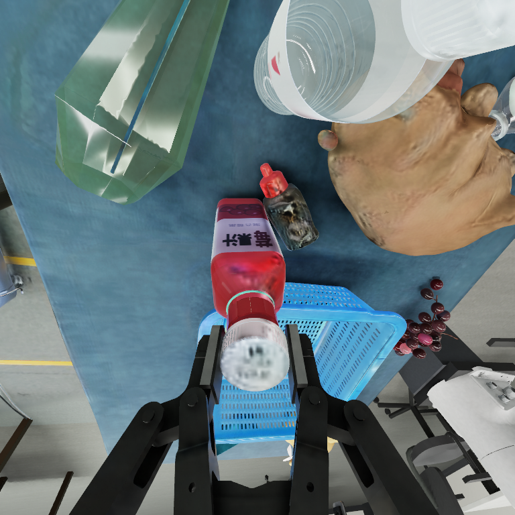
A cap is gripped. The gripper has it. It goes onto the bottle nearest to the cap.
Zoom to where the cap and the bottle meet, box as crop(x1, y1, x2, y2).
crop(200, 290, 320, 410)
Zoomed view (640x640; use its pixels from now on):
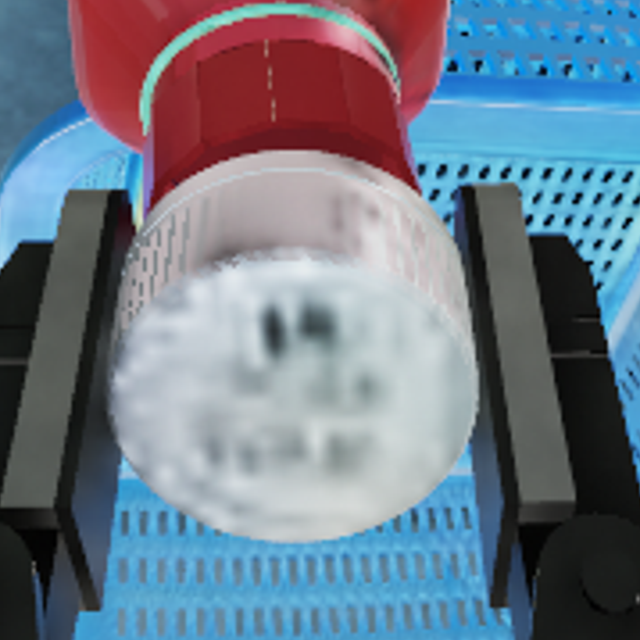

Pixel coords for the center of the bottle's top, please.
(284, 218)

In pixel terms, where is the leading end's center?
(293, 296)

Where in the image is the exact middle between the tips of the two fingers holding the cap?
(294, 271)

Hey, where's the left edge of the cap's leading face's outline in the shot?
(123, 308)

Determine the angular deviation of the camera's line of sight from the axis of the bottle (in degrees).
51°

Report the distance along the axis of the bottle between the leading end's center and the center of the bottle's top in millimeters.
9.5 mm

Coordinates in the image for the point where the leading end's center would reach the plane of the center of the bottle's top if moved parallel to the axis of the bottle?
(286, 229)

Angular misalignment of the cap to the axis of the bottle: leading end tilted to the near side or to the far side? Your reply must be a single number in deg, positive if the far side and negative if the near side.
14

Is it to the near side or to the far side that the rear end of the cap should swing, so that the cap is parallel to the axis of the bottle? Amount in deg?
far side, 14°

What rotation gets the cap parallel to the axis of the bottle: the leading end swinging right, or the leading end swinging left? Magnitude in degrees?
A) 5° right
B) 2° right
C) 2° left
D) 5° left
D

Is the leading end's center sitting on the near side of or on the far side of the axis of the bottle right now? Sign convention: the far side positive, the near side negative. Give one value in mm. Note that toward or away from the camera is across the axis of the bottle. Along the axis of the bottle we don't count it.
2.2

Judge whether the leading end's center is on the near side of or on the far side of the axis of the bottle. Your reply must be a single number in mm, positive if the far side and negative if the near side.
2.2

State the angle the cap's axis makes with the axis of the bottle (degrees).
15°
